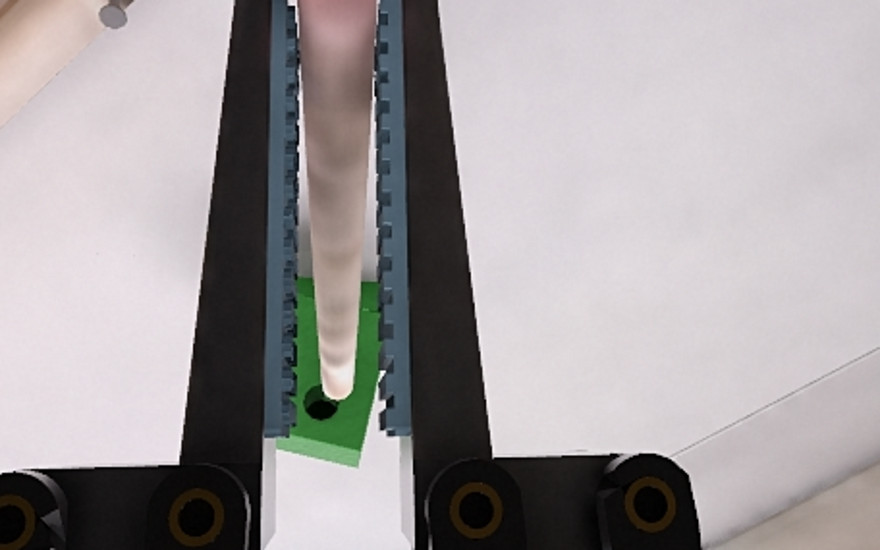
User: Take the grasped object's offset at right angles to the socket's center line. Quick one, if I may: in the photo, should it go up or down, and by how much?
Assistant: Up, 2.7 mm
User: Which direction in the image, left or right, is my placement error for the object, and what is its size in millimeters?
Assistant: Right, 4.8 mm
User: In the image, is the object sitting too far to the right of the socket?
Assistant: Yes
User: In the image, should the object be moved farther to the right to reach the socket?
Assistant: No
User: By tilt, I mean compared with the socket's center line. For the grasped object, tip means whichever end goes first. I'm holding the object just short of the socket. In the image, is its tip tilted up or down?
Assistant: Down
